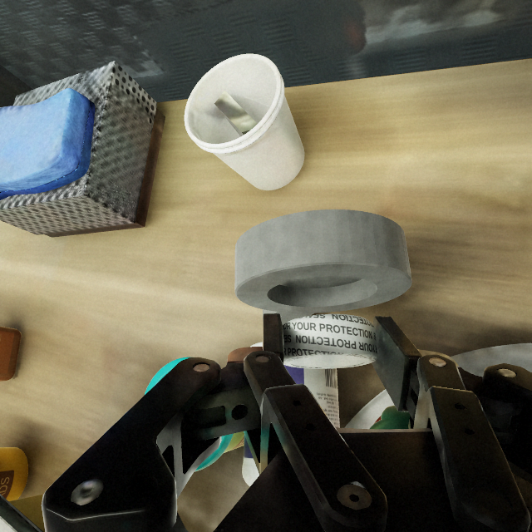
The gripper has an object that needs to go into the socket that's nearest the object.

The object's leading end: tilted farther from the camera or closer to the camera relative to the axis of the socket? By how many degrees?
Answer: 3° farther

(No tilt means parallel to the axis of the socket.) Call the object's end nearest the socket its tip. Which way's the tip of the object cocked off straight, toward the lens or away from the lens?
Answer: Away

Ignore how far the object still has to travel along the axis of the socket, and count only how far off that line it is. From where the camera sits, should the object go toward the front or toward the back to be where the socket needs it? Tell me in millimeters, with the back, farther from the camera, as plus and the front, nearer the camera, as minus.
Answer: -6 mm

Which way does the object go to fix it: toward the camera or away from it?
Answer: Toward the camera, 6 mm.

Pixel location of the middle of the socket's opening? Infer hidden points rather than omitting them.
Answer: x=321, y=293

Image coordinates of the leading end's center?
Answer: x=325, y=325

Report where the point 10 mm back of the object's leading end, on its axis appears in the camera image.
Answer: x=327, y=349

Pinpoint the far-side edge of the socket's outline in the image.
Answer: x=322, y=306

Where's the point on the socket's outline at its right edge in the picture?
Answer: x=377, y=290

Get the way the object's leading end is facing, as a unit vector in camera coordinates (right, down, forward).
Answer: [-0.01, -0.92, 0.39]

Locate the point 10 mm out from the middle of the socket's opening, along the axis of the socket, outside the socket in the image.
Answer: x=323, y=317

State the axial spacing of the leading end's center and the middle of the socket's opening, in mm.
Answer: 12

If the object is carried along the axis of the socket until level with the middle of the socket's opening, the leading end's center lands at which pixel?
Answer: x=323, y=297

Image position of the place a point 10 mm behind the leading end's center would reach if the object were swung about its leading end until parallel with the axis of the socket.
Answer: x=327, y=349
